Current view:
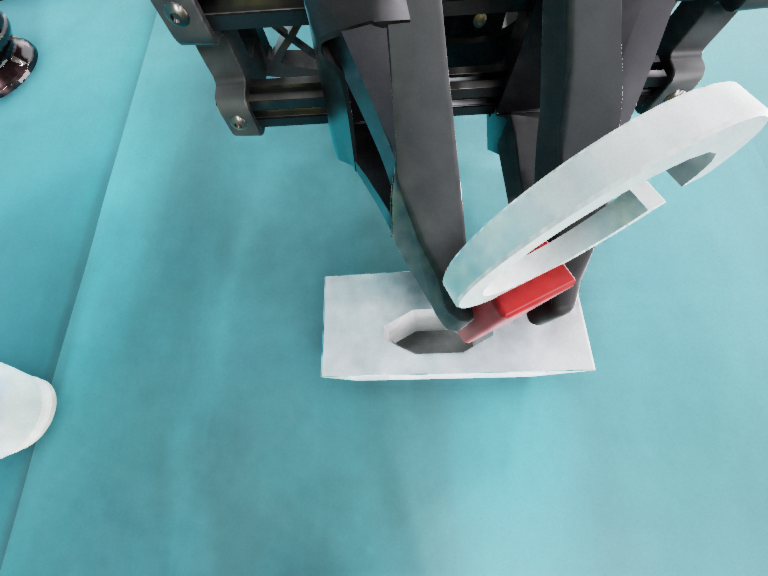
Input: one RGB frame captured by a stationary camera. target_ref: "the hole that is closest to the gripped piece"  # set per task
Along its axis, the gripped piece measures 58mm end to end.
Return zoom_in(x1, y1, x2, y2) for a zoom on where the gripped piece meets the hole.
zoom_in(250, 80, 700, 530)
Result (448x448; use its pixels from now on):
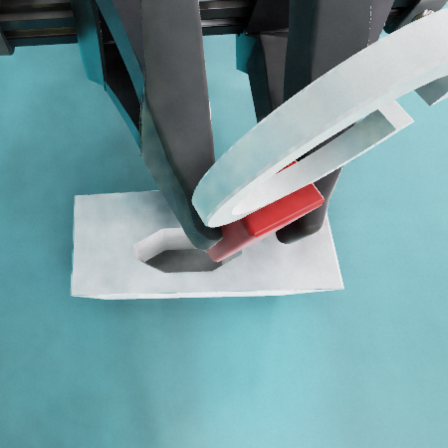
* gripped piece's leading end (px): (226, 231)
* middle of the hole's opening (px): (186, 249)
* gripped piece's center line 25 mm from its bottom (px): (264, 197)
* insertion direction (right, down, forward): [0.12, 0.31, 0.94]
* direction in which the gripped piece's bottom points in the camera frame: [0.03, 0.31, 0.95]
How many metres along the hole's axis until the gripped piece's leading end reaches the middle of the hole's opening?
Unclear from nearly end-on: about 0.0030 to 0.0140 m. A side view would settle it.
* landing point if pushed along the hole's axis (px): (221, 238)
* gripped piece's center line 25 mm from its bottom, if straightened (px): (250, 198)
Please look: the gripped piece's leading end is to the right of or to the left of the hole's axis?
right
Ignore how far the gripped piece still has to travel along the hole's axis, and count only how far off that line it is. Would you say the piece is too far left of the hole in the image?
No
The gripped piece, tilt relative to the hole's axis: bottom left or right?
left
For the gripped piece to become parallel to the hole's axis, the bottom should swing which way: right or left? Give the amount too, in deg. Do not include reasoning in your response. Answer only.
5 deg right
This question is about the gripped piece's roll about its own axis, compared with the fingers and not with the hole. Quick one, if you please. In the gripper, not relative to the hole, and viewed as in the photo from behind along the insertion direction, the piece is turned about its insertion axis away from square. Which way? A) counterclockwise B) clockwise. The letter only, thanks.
A
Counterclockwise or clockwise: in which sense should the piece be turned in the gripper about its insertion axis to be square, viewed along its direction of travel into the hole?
Clockwise
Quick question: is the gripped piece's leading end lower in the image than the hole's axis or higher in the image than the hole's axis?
higher
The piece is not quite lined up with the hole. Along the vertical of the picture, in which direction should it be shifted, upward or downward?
Downward
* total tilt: 5 deg
